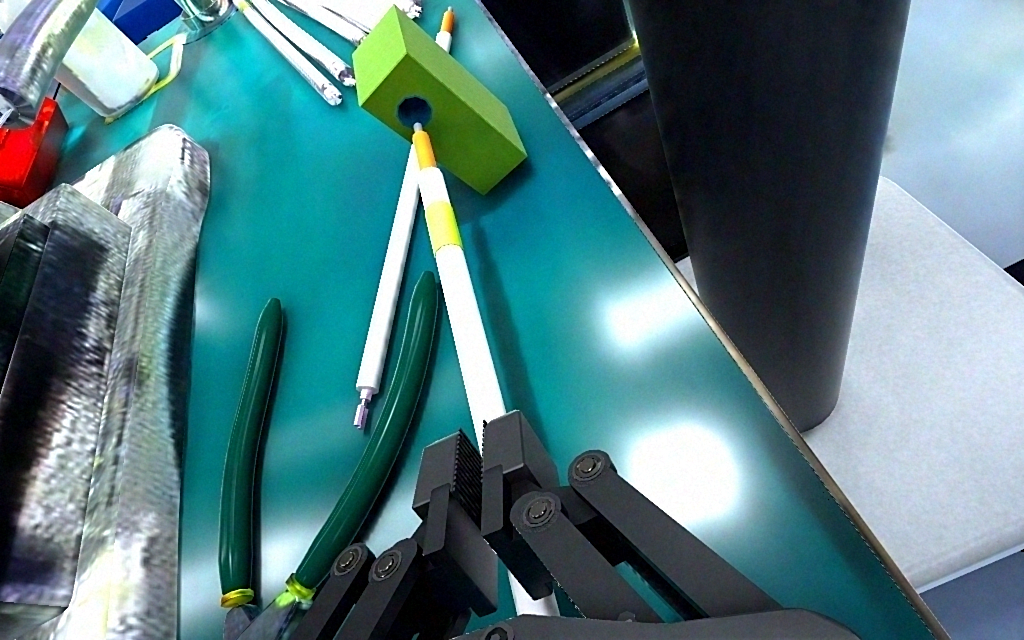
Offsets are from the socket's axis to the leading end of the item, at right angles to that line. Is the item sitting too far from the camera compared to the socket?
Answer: Yes
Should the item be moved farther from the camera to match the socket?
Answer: No
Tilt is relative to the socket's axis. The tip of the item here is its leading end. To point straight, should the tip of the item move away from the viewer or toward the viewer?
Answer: away
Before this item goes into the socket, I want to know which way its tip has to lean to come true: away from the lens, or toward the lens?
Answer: Away from the lens
